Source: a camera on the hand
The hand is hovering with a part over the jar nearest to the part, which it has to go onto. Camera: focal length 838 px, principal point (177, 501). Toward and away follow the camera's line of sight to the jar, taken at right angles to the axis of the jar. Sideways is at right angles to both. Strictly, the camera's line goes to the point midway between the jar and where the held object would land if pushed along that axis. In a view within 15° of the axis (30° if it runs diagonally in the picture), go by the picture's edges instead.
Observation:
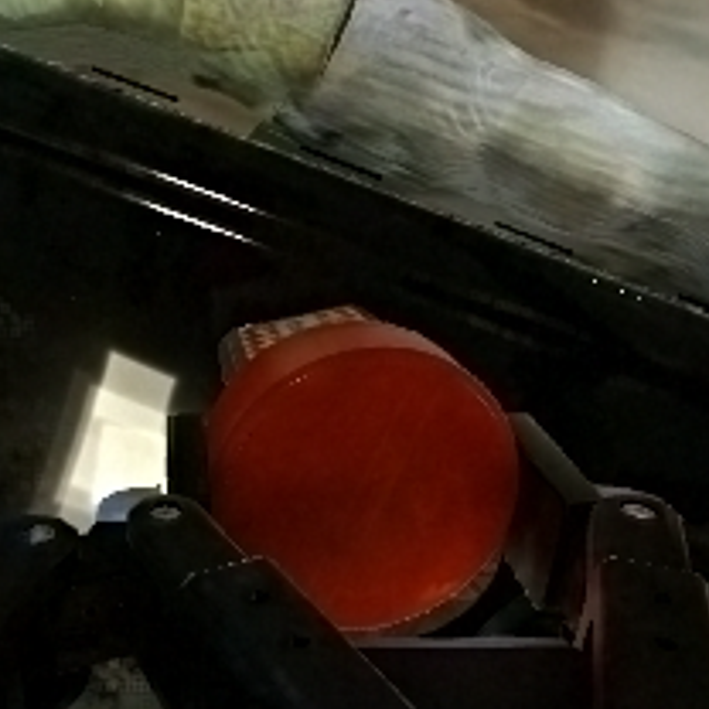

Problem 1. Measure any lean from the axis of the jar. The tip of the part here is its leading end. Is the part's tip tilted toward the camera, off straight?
Yes.
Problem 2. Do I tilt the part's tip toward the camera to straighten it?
No.
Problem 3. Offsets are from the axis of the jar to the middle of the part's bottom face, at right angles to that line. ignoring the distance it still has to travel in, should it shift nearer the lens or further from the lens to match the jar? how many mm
further from the lens, 26 mm
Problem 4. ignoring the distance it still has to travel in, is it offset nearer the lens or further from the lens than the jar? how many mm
nearer the lens, 26 mm
